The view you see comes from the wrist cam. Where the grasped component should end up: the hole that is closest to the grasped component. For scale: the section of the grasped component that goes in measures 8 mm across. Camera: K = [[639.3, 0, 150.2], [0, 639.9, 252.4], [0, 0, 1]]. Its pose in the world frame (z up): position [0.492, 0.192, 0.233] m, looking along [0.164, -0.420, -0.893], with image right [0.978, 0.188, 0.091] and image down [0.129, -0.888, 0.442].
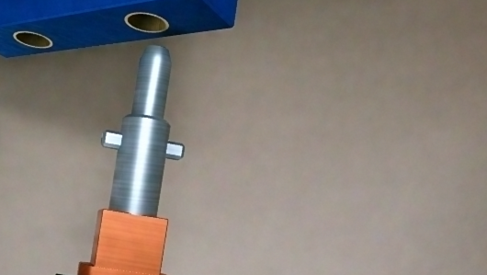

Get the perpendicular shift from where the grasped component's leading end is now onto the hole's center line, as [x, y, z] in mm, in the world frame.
[-3.7, 0.5, 0.7]
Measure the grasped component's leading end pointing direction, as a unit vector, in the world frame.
[0.02, 0.91, -0.40]
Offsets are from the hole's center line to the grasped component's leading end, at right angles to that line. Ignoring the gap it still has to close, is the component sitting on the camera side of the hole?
No
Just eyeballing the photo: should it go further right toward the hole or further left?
It should go further left.
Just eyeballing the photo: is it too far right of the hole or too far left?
It's too far right.
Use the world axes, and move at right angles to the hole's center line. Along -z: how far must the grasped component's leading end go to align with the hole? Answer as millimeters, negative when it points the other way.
-0.7
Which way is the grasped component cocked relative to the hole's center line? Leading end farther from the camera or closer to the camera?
closer
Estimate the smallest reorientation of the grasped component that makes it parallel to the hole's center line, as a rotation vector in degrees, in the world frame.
[-5, 0, -1]
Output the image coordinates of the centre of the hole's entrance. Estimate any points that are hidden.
(146, 22)
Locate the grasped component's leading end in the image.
(157, 48)
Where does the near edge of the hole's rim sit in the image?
(147, 14)
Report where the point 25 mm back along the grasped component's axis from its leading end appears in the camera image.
(142, 149)
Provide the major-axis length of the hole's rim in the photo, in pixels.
39
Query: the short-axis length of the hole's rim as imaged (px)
16
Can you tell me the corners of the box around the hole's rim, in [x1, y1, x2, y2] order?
[127, 13, 165, 31]
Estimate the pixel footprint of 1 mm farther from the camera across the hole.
1.7
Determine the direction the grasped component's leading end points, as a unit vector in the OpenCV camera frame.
[0.15, -0.99, -0.02]
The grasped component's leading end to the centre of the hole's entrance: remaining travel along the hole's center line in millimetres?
5.3 mm
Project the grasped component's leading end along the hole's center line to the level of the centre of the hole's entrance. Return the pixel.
(160, 27)
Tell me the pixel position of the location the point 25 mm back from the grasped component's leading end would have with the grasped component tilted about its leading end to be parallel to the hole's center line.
(142, 148)
